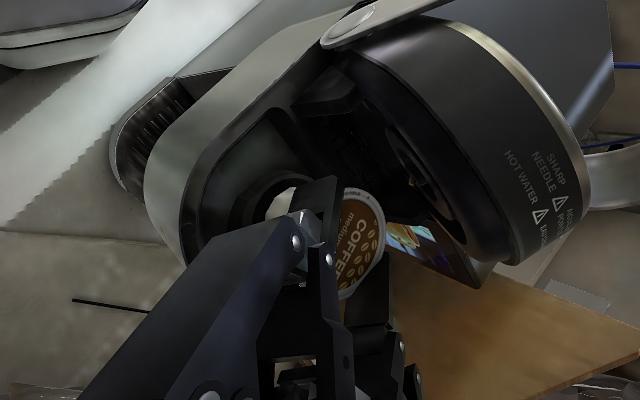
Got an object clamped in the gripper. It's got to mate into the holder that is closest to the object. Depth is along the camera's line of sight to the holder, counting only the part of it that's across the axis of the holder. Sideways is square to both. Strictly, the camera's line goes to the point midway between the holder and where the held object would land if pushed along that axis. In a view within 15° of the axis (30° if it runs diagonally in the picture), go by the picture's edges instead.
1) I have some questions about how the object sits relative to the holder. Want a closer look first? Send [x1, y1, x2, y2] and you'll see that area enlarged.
[220, 130, 390, 300]
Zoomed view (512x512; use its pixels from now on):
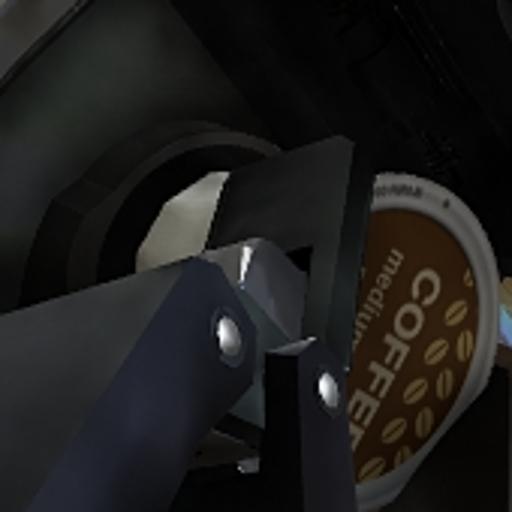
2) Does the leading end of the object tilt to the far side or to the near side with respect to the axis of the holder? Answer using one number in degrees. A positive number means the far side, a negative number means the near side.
1
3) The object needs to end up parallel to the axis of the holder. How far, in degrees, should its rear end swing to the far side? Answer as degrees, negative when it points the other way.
1
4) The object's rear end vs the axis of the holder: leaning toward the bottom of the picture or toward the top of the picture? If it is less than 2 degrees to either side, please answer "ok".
ok
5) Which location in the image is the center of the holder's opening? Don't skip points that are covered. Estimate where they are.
(212, 269)
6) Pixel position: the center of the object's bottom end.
(223, 272)
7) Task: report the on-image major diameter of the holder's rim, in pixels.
252
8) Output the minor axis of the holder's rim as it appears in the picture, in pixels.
210
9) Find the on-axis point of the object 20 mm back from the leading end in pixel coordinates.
(284, 302)
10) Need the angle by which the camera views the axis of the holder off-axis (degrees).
34
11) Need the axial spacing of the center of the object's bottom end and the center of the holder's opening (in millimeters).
4.1
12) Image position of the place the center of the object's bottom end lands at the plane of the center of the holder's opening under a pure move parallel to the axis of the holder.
(212, 266)
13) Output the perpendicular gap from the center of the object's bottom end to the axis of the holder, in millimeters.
0.6
